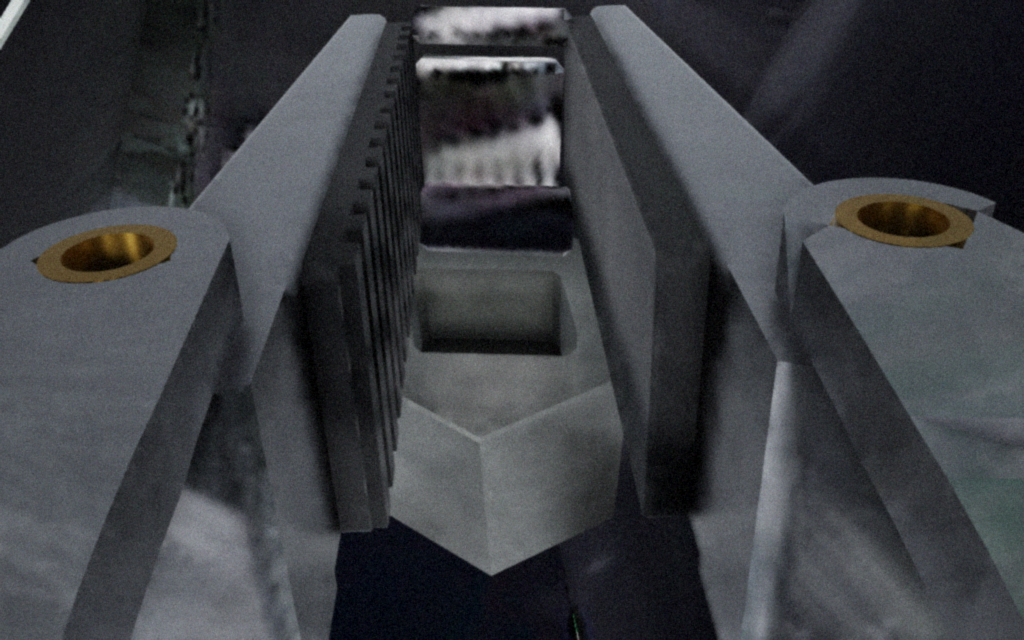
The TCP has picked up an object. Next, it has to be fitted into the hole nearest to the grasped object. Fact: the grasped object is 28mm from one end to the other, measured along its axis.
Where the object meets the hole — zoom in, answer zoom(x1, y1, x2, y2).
zoom(260, 0, 770, 510)
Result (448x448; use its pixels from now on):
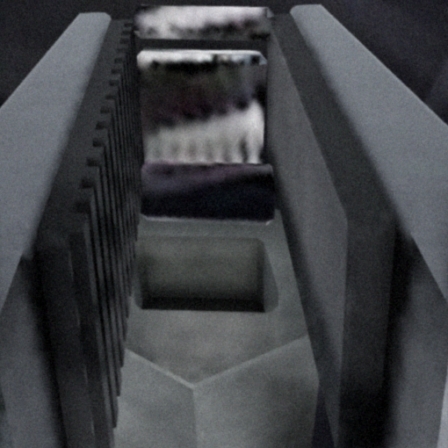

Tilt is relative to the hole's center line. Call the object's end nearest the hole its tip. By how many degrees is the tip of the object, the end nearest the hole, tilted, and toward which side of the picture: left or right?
4° to the left

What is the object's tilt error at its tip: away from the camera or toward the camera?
The tip is off by 23° toward the camera.

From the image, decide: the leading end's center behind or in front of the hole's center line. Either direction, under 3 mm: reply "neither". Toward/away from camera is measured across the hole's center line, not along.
neither

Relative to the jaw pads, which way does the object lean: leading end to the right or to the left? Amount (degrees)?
Left, 3 degrees
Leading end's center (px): [204, 214]
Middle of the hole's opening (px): [203, 272]
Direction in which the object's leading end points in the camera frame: [-0.02, 0.91, 0.42]
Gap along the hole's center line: 12 mm
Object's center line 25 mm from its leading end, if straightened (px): [196, 62]
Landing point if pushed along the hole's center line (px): [207, 272]
